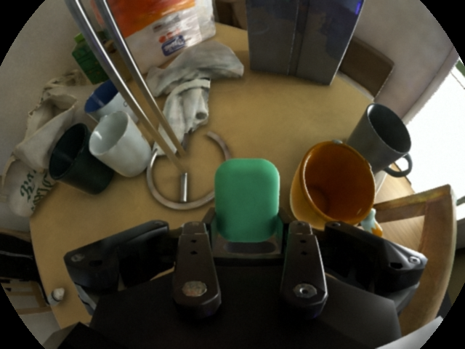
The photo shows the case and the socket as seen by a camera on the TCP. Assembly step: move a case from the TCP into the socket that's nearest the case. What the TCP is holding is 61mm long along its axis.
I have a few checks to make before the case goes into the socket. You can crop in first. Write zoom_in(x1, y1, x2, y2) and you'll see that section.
zoom_in(100, 120, 310, 330)
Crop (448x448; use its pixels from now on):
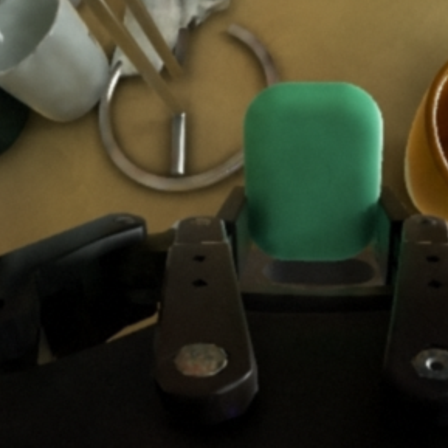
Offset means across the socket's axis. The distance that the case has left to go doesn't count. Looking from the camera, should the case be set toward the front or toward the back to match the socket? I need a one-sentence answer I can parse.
It should be set toward the back.
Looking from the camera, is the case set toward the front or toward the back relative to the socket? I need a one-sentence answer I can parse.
It is set toward the front.
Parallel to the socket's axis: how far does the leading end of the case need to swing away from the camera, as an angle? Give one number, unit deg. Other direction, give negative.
-3
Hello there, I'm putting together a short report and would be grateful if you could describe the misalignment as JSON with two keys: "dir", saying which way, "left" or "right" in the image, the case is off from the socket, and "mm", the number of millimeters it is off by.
{"dir": "left", "mm": 3}
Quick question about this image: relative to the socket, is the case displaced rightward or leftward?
It's displaced leftward.
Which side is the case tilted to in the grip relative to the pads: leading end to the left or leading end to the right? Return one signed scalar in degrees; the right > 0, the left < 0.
0
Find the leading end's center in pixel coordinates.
(311, 256)
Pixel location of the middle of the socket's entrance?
(319, 270)
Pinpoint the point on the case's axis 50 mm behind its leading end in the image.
(313, 114)
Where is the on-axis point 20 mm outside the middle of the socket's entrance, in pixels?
(320, 228)
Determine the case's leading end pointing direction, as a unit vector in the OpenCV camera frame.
[0.01, 0.99, 0.11]
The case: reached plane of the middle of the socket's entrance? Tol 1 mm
no
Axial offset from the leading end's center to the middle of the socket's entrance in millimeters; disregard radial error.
19 mm
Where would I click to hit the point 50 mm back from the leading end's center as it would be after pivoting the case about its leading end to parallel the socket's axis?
(313, 114)
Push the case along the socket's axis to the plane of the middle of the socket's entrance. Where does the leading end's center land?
(309, 301)
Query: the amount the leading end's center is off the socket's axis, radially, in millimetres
26 mm
